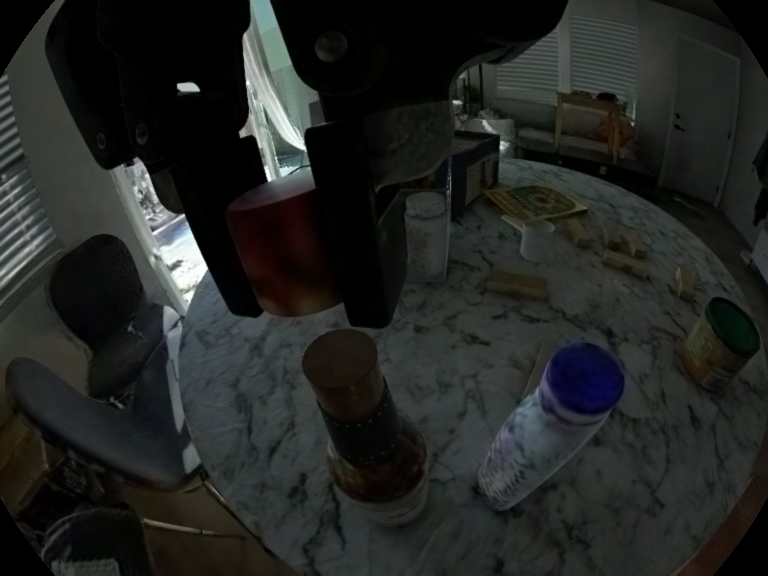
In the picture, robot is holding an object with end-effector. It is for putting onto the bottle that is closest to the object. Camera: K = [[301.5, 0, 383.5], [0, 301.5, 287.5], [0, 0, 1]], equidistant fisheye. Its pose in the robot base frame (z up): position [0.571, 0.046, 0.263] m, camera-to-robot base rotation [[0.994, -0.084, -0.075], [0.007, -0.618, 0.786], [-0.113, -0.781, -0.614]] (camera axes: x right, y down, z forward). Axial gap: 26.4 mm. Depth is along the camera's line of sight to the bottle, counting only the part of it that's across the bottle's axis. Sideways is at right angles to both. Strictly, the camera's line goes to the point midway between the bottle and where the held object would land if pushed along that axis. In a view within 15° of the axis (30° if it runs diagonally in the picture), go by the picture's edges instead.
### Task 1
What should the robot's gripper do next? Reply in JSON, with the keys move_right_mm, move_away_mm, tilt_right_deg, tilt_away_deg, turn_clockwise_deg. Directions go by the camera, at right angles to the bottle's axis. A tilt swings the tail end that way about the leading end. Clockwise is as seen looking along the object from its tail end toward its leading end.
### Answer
{"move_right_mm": -0.2, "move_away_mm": 0.4, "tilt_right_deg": 2, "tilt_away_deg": -4, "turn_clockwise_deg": 0}
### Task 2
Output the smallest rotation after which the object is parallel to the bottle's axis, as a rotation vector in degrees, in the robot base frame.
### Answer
[3, 3, 0]
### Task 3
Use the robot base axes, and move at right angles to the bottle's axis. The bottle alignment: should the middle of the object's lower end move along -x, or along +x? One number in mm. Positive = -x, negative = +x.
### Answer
0.3
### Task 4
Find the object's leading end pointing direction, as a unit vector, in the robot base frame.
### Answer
[0.06, -0.06, -1.00]
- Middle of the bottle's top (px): x=338, y=355
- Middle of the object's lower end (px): x=313, y=278
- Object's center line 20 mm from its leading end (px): x=284, y=189
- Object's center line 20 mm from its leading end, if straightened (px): x=288, y=189
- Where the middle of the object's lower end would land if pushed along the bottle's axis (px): x=339, y=356
